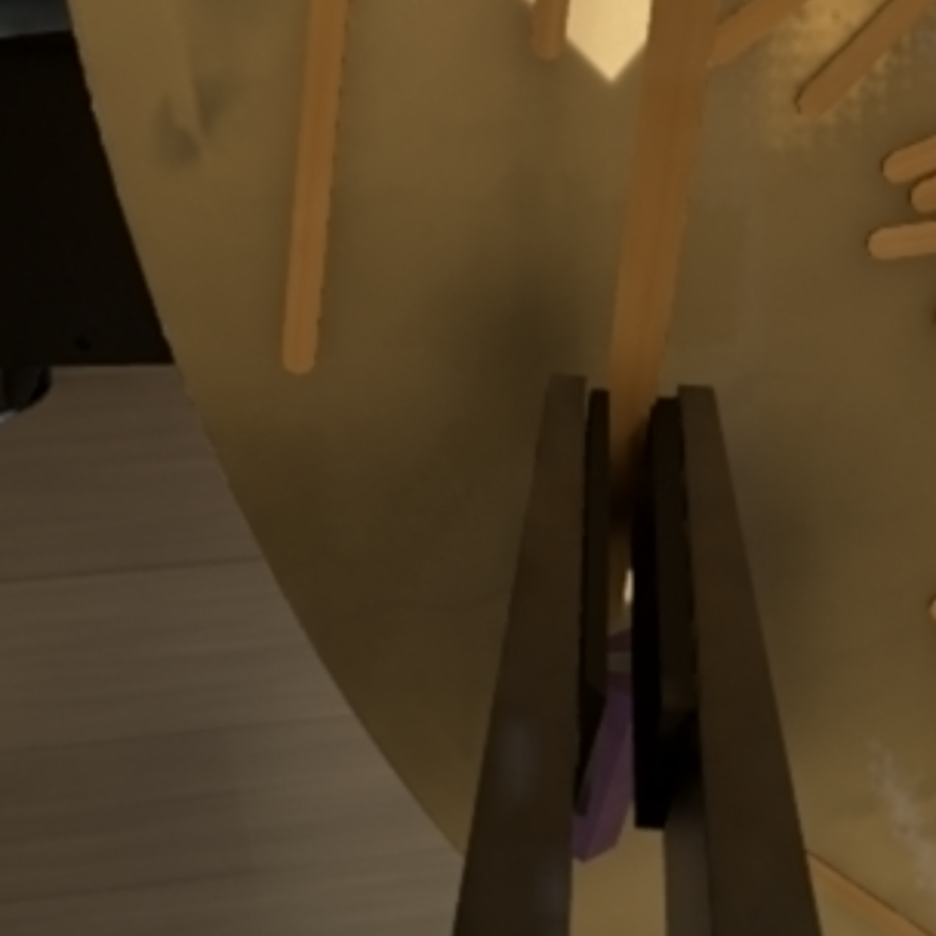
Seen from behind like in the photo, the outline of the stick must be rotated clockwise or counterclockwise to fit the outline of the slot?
counterclockwise

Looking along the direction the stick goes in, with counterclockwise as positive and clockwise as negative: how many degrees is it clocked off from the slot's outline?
-15°

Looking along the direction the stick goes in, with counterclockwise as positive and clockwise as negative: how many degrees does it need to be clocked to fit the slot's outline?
15°

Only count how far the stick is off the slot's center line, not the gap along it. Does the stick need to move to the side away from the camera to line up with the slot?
Yes

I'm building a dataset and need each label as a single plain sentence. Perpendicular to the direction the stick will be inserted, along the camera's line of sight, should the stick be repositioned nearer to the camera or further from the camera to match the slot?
It should be repositioned further from the camera.

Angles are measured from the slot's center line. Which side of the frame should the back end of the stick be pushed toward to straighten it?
Right

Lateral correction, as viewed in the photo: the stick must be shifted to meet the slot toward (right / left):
Right

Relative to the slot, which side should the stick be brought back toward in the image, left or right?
Right

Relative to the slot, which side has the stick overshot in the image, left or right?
Left

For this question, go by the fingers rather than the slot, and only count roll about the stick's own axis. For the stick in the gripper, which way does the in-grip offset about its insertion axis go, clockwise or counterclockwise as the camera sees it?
clockwise
